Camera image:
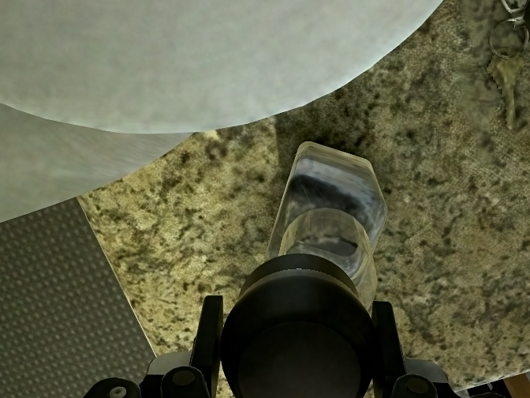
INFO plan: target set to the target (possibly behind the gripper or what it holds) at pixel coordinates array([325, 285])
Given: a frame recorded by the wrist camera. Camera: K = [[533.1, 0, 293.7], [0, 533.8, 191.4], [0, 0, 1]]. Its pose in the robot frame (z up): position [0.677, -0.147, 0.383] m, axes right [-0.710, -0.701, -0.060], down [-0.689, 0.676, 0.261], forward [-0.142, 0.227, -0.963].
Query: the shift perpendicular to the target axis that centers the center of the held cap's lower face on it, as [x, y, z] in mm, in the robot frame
[-7.0, -7.3, 0.0]
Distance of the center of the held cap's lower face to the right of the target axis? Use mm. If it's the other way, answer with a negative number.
-10.1
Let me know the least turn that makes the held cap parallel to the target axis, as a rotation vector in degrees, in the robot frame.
[-2, 3, 0]
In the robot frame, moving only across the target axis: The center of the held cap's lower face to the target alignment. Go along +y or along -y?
-y
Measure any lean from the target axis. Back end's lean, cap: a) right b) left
a
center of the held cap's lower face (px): (298, 310)
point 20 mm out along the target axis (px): (324, 307)
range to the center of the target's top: 23.1 cm
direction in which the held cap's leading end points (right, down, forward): [0.00, -0.27, 0.96]
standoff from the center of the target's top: 22.8 mm
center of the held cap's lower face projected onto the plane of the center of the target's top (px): (301, 285)
